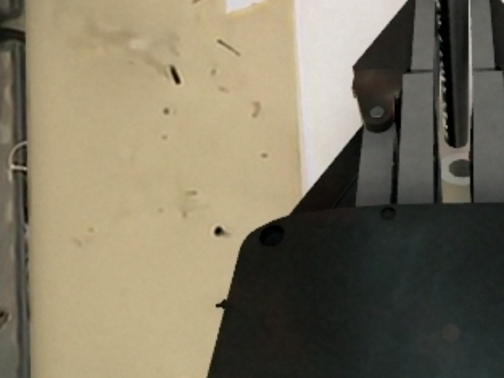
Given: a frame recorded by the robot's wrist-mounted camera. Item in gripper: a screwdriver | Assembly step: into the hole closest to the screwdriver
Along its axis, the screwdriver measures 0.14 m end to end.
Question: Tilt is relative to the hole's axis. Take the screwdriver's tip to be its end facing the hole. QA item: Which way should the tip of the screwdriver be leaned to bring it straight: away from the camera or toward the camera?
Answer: The tip should be leaned 12° toward the camera.
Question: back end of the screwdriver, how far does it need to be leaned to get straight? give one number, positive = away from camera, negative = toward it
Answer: +12°
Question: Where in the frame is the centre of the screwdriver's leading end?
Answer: [456, 137]
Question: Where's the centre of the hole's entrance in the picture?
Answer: [462, 168]
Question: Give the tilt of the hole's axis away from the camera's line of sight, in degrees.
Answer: 54
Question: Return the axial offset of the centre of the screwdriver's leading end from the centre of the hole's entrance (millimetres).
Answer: 14.1
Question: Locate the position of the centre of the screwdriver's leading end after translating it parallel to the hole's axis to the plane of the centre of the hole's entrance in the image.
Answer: [457, 169]
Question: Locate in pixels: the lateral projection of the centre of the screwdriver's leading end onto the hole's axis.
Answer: [461, 137]
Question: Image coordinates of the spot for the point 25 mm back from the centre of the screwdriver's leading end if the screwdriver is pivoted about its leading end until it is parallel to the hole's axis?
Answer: [454, 78]
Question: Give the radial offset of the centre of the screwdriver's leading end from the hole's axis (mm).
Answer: 1.8
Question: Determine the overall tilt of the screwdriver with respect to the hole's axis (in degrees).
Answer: 12
